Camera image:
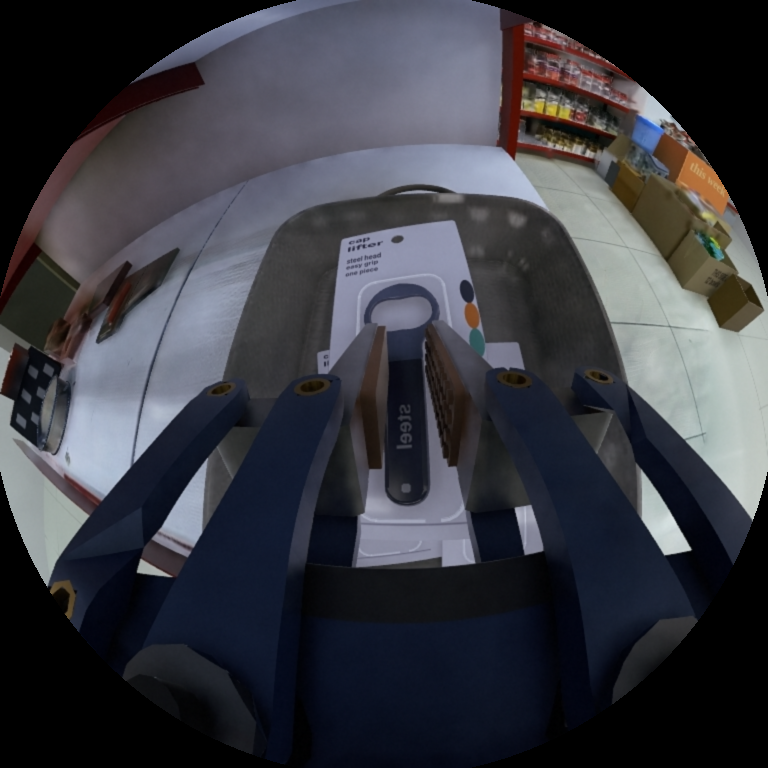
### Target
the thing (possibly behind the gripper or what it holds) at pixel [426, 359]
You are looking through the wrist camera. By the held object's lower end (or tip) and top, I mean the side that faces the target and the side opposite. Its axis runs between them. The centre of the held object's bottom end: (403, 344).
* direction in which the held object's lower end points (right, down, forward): [0.24, 0.32, 0.92]
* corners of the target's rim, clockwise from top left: (287, 213), (547, 204), (621, 624), (210, 611)
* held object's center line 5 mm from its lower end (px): (401, 339)
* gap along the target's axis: 15.1 mm
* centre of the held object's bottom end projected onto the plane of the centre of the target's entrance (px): (406, 359)
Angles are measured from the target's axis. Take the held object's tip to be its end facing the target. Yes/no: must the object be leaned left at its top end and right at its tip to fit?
no
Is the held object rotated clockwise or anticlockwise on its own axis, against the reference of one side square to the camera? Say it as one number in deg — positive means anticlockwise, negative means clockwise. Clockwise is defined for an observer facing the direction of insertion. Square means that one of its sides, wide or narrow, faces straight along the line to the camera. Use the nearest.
-16
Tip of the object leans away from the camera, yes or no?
Yes
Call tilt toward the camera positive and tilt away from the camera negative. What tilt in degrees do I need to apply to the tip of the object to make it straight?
+2°
